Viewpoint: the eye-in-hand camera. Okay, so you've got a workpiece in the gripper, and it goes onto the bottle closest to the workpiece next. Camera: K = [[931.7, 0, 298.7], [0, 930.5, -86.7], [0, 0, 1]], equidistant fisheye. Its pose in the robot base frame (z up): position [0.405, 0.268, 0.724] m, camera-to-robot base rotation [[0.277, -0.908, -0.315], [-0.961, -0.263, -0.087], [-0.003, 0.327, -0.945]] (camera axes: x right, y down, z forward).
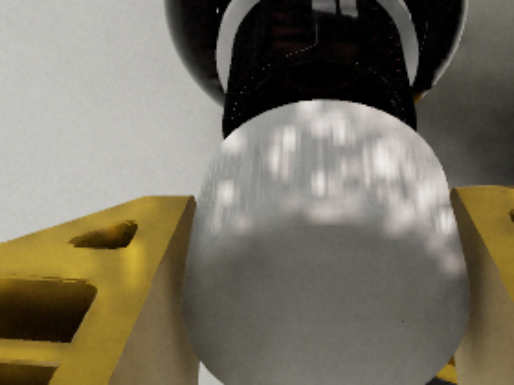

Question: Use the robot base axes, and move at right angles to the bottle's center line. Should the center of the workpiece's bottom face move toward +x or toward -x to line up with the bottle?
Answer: +x
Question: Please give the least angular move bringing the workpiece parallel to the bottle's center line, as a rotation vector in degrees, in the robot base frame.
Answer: [1, -3, 0]
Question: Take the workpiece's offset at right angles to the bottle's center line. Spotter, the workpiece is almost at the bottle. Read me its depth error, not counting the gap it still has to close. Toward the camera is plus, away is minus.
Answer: -2.8 mm
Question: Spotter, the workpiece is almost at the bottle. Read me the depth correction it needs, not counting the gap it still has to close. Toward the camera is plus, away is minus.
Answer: +2.8 mm
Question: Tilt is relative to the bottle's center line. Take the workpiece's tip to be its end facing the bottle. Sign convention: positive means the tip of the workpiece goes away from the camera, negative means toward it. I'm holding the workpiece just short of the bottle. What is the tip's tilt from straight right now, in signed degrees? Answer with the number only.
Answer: 3
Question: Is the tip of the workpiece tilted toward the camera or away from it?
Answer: away
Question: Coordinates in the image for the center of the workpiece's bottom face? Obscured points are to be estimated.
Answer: (323, 208)
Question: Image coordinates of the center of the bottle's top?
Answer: (319, 129)
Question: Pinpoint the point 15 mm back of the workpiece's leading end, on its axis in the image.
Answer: (325, 294)
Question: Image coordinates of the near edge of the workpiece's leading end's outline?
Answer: (320, 98)
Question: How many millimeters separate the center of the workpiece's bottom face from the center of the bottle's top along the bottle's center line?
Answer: 12.1 mm
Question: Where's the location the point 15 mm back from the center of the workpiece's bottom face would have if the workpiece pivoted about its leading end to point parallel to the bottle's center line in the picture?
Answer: (326, 300)
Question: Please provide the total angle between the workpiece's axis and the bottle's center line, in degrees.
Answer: 3°
